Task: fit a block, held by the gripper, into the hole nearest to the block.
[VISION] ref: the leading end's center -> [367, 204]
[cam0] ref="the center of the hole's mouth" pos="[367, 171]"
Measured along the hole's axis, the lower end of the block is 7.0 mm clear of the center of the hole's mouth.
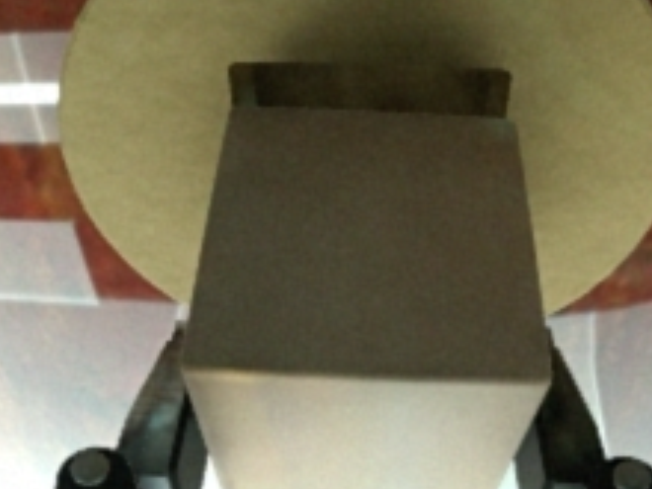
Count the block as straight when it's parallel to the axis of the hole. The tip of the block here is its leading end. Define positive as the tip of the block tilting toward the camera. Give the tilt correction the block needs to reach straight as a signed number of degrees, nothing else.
-4.3

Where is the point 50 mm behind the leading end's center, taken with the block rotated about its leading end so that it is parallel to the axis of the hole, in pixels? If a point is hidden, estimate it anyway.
[359, 399]

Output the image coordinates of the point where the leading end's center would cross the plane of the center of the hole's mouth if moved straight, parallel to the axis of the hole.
[368, 182]

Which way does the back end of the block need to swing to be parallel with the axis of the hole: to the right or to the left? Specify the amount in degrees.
left, 0.6°

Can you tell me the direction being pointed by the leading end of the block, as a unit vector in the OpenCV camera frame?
[0.02, -0.80, 0.60]

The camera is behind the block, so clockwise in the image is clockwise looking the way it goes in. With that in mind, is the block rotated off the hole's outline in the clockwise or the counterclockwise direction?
It's rotated off in the clockwise direction.

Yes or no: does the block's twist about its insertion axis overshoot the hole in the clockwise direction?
Yes

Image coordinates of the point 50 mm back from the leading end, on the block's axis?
[361, 409]

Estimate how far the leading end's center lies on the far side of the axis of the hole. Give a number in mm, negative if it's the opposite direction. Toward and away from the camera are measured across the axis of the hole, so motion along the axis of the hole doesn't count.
3.4

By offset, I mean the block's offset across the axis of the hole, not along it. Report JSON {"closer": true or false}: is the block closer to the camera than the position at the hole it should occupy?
{"closer": false}

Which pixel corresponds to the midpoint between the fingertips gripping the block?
[363, 347]
